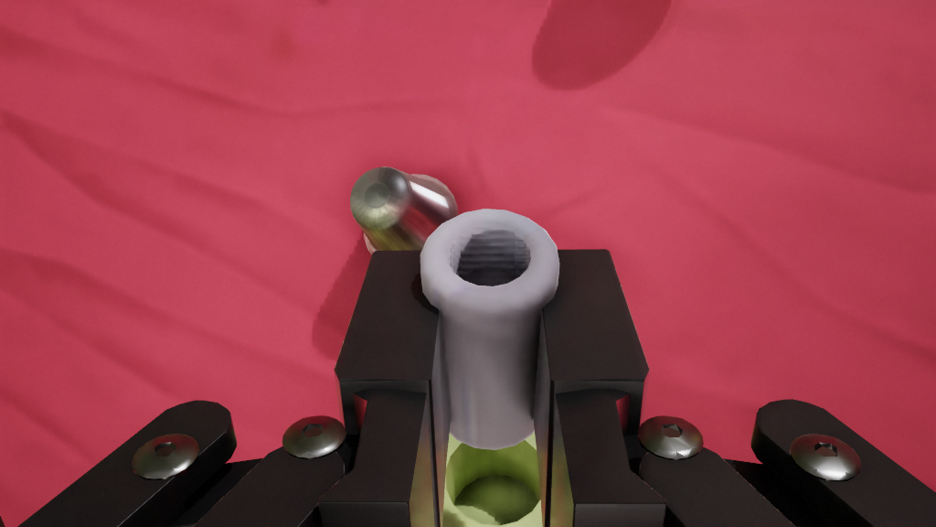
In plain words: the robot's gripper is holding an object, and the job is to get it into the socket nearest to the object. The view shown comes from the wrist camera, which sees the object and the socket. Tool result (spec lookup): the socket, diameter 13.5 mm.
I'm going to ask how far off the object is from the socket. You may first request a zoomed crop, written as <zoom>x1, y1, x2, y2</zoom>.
<zoom>260, 57, 730, 527</zoom>
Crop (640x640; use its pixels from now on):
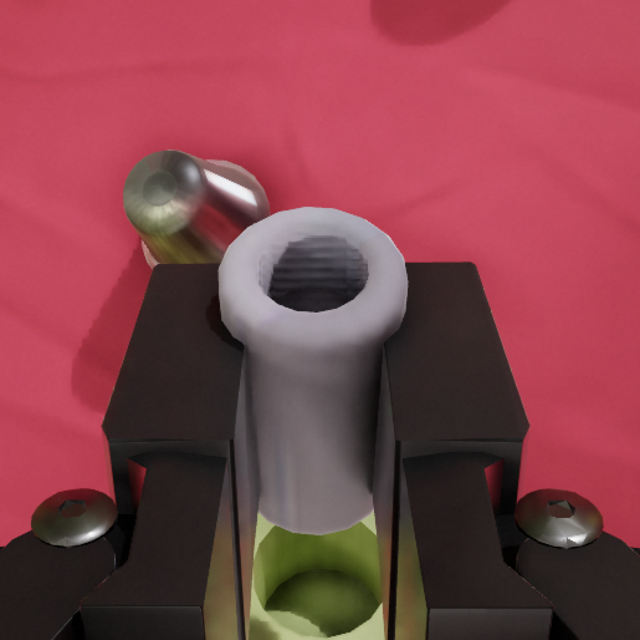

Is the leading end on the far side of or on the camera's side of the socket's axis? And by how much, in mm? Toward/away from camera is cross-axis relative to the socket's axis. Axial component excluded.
1.8 mm to the camera's side

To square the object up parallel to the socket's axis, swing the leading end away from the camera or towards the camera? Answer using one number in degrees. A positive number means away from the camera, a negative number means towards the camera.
0.7

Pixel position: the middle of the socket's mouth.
(320, 571)

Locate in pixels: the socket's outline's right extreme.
(389, 569)

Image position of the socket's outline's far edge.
(318, 509)

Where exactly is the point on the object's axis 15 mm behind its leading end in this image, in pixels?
(313, 359)

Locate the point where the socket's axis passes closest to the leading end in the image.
(316, 452)

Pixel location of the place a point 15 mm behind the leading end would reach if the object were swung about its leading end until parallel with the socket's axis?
(310, 361)

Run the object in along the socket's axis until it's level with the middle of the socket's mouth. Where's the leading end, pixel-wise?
(319, 588)

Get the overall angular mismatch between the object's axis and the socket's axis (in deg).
1.0
